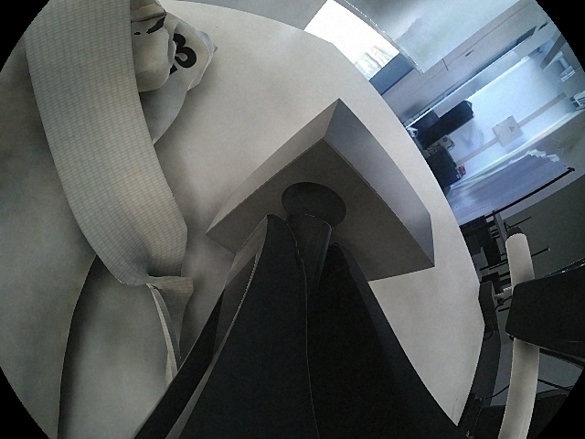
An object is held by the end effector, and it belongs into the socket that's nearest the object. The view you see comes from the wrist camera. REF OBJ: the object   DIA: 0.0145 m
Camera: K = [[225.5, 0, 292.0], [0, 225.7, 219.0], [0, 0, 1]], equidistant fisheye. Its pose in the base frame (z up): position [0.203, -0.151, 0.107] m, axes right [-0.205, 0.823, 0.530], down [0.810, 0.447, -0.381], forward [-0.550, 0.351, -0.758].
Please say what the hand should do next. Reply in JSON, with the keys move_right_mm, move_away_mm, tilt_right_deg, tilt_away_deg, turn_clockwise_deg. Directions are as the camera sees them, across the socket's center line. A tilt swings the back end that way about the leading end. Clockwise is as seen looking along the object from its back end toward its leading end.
{"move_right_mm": -0.3, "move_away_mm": -4.9, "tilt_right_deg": -3, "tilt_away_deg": -11, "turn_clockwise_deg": 0}

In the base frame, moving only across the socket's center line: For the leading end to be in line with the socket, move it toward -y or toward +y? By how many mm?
-y, 2 mm

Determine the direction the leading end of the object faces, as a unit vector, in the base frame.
[-0.99, -0.02, 0.16]

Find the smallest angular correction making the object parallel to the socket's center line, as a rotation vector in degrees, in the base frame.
[-1, -9, -7]

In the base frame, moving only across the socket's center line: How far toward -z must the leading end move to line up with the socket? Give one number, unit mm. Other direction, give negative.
-4

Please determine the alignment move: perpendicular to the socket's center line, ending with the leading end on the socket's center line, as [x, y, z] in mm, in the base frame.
[-0.3, -2.4, 4.3]
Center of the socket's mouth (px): (313, 207)
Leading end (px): (308, 225)
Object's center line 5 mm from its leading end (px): (304, 240)
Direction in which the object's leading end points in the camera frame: [0.27, -0.87, 0.42]
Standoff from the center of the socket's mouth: 3 mm
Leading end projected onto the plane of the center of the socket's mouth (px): (310, 217)
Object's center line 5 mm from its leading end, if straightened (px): (303, 239)
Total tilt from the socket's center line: 12°
